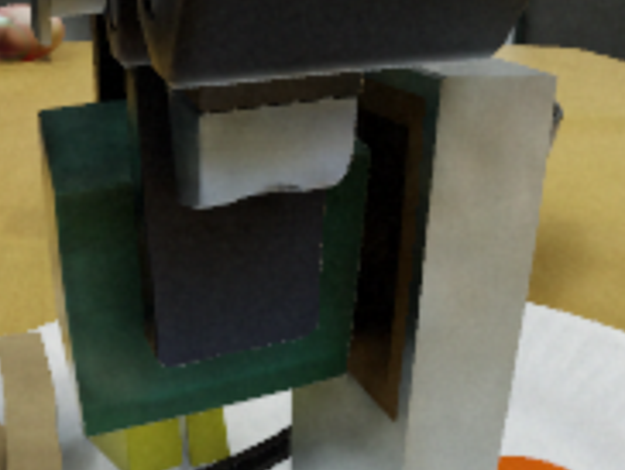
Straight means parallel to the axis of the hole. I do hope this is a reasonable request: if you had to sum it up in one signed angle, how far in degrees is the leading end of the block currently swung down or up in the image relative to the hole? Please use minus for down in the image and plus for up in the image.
+3°

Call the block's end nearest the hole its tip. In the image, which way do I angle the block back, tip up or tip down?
Tip down

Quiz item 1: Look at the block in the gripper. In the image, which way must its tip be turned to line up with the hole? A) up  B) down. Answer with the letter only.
B

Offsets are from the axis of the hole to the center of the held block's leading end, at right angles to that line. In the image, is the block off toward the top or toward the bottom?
Top

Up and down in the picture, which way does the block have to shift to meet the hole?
Down

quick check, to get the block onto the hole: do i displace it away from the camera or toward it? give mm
toward the camera, 3.1 mm

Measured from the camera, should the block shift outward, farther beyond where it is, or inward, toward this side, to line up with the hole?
Inward

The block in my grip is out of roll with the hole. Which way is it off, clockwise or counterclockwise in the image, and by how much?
Clockwise, by 10°.

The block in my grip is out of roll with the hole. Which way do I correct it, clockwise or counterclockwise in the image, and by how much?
Counterclockwise, by 10°.
